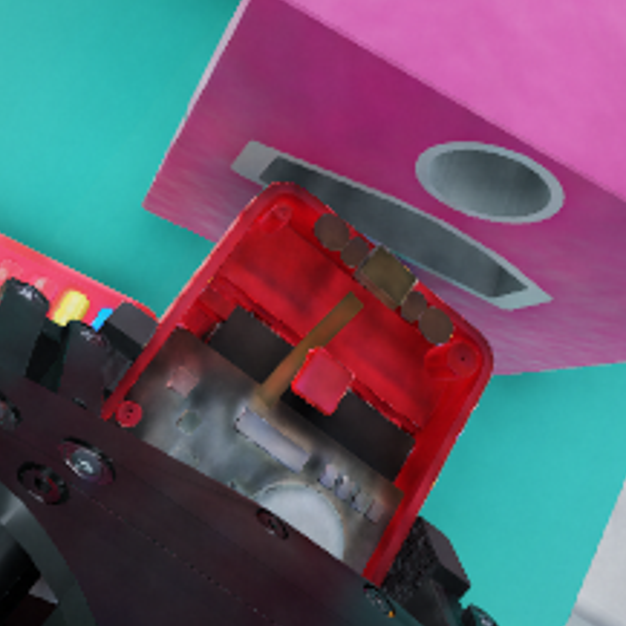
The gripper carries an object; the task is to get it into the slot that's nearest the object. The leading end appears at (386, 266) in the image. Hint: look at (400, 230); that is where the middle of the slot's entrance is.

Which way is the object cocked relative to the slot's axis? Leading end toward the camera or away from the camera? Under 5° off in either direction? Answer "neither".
Away

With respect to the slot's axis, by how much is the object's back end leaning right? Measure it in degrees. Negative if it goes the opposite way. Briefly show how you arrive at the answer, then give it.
Leading end at (386, 266)
50 mm back along its center line: (258, 468)
If it were straight, that would be at (305, 495)
The difference has a component of 52.0 px left
At about 5.27 px/mm, that's 52.0 / 5.27 = 9.9 mm
Its back end leans asin(9.9 / 50) = 11° that way, so its leading end points right
Answer: -11

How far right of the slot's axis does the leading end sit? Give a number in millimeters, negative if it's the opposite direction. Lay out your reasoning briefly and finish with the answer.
Leading end at (386, 266), slot at (400, 230)
Gap along the axis ≈ 8.8 mm
Pushed straight in, it lands at (399, 230)
Its miss has a component of 1.1 px left
Scale that way ≈ 4.67 px/mm
Offset = 1.1 / 4.67 = 0.2 mm
Answer: -0.2

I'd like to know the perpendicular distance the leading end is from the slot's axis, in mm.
0.4
